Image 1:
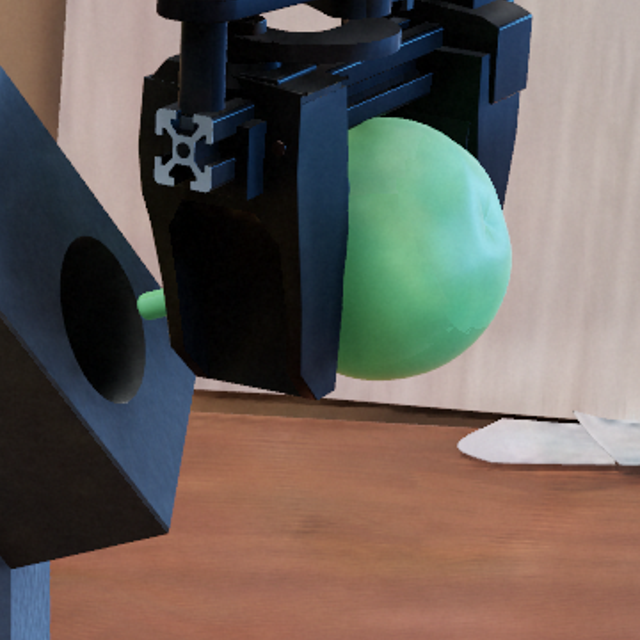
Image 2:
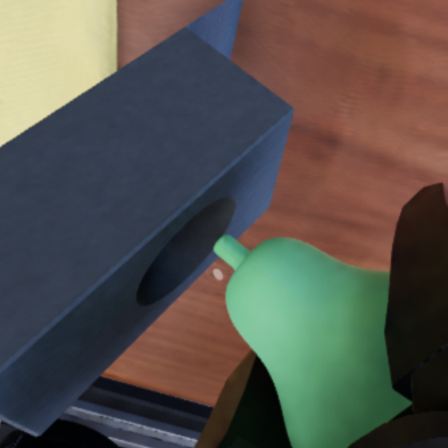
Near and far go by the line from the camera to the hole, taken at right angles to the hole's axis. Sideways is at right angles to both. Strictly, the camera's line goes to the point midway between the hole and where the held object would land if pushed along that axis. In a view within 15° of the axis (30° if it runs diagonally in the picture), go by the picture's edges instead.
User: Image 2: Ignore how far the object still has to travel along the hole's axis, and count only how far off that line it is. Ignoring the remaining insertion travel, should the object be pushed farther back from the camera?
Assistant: Yes.
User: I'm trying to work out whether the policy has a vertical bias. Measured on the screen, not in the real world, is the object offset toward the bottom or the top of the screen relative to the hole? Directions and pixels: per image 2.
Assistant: Top
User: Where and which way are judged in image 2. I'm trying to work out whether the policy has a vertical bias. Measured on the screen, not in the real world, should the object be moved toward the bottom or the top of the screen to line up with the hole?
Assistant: Bottom
